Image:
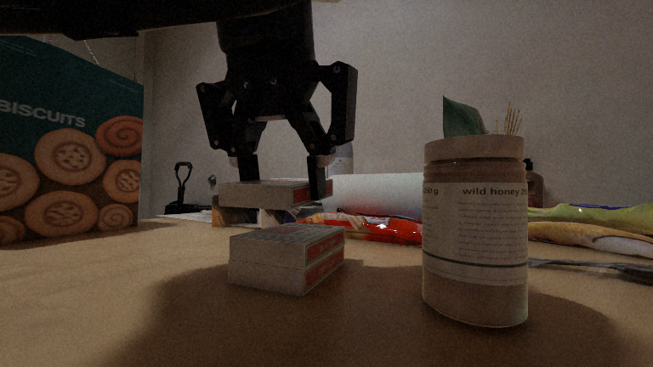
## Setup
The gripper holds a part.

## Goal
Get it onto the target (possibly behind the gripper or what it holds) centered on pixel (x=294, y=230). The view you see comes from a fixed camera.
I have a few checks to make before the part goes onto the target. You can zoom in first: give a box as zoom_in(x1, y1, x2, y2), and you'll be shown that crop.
zoom_in(160, 110, 390, 340)
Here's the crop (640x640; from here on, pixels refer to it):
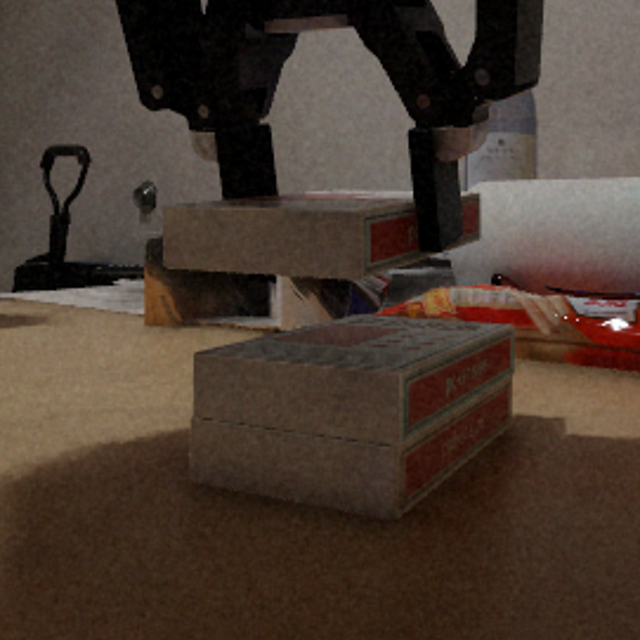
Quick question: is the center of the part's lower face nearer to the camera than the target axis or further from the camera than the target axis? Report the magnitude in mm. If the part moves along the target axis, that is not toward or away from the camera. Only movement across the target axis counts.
Can't tell exactly from this view: somewhere between 6.0 mm further and 25.0 mm further. I'd look again from closer, or from another side.
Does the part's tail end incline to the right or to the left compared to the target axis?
left
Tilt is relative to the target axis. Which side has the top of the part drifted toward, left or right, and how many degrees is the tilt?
Left, 2°
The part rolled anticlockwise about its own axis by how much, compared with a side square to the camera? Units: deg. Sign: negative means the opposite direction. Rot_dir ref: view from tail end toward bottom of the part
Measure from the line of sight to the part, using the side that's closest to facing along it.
-31
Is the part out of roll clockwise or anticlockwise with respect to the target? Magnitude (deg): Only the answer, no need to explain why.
1 degree anticlockwise
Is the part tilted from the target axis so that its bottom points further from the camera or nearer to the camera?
further
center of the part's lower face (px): [342, 252]
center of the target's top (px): [374, 336]
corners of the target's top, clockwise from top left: [190, 351], [358, 313], [516, 324], [400, 373]
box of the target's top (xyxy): [190, 313, 516, 373]
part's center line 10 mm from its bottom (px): [341, 222]
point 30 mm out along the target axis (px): [375, 242]
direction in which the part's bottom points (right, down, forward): [0.01, 1.00, 0.07]
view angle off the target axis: 81 degrees
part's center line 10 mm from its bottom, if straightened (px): [342, 222]
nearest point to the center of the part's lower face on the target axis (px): [375, 254]
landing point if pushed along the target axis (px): [341, 332]
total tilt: 5 degrees
